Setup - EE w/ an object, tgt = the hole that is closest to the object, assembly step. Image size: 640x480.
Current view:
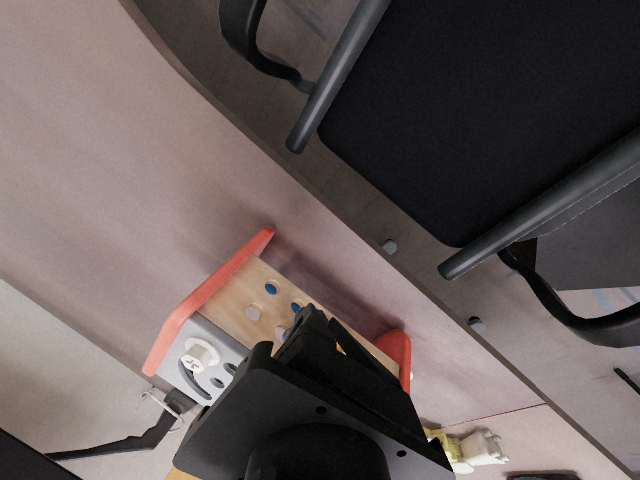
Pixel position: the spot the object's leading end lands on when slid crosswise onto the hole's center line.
x=283, y=333
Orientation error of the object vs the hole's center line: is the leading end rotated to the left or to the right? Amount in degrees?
Unclear from this view: probably between 8 degrees left and 20 degrees right. I'd look again from closer, or from another side.
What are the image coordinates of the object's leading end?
x=288, y=338
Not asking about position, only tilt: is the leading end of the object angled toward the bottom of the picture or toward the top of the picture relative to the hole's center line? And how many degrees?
Hard to tell from this view: probably between 13 degrees up and 15 degrees down. I'd look again from closer, or from another side.
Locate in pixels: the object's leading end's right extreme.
x=295, y=339
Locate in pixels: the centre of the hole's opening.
x=283, y=333
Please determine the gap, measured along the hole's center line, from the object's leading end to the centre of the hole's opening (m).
0.001
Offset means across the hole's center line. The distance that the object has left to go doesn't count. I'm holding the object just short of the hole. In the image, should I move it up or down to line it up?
up
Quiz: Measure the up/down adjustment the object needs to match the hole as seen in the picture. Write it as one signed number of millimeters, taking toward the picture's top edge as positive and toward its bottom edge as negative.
+4 mm
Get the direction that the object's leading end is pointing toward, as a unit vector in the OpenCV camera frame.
[-0.54, 0.55, 0.63]
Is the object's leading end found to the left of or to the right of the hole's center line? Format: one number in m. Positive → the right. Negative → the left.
0.006
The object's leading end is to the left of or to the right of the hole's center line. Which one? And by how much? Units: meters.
0.006 m right
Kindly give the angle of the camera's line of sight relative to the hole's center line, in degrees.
29
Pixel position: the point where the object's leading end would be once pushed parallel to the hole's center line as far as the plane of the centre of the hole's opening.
x=288, y=338
